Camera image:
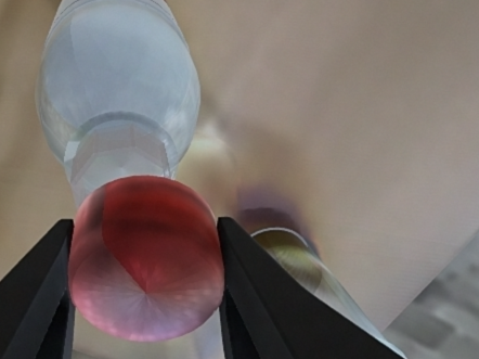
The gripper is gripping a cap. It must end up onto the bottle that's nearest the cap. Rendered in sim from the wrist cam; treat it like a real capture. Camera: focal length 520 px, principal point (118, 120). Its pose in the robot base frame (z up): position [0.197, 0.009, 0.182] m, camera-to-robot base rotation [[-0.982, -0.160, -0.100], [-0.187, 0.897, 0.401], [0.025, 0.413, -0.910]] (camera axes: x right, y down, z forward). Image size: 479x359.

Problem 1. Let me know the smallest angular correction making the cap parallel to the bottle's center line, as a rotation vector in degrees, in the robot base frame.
[7, -2, 0]
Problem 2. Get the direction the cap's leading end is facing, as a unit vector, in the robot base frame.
[-0.03, -0.12, -0.99]
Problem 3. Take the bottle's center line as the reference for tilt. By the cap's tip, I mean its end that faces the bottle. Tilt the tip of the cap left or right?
Left
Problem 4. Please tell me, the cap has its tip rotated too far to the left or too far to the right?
Too far to the right.
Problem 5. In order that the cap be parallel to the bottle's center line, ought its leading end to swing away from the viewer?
yes
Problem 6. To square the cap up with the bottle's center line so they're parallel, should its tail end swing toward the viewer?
yes
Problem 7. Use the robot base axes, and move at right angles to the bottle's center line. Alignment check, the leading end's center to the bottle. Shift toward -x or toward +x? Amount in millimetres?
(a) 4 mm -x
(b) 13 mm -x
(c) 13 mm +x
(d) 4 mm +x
d
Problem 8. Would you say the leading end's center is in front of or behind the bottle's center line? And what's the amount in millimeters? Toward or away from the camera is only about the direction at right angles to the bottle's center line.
0 mm
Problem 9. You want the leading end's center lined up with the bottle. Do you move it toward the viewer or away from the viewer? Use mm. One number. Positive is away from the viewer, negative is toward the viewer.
0
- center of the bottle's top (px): (122, 192)
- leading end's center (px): (145, 233)
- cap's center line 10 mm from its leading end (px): (146, 266)
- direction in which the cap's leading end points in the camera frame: [0.03, -0.51, 0.86]
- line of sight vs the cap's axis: 42.8°
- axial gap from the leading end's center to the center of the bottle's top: 17 mm
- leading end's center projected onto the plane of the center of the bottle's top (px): (140, 192)
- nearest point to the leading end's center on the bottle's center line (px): (125, 233)
